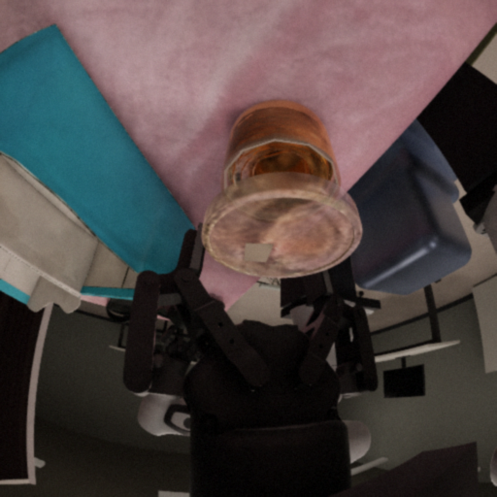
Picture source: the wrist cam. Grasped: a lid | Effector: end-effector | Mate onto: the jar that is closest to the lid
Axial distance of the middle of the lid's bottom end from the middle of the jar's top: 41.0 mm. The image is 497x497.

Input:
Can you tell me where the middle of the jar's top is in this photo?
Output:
(280, 187)

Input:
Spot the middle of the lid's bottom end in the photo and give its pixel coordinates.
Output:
(281, 230)

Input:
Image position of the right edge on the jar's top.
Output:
(337, 186)

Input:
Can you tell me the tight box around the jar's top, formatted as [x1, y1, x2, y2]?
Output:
[223, 140, 337, 221]

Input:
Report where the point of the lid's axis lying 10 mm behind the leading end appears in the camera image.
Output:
(282, 245)

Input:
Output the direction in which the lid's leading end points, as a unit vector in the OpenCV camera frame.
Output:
[0.04, -0.86, 0.50]

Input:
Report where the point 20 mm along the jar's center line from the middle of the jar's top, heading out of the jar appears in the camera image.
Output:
(281, 209)

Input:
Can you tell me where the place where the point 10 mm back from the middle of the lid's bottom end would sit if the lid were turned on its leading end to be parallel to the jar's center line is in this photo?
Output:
(282, 245)

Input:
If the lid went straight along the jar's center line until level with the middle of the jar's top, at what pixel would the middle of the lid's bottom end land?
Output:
(280, 180)

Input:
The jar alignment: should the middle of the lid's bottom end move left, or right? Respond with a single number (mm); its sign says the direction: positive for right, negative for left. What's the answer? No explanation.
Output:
0

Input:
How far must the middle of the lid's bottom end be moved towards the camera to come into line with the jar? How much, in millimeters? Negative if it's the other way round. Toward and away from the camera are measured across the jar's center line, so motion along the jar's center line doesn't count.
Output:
-7

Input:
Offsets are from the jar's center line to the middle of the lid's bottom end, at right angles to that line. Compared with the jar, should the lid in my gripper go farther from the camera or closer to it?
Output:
It should go farther from the camera.

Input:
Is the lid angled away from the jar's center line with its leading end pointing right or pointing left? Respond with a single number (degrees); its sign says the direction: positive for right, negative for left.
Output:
-1.2
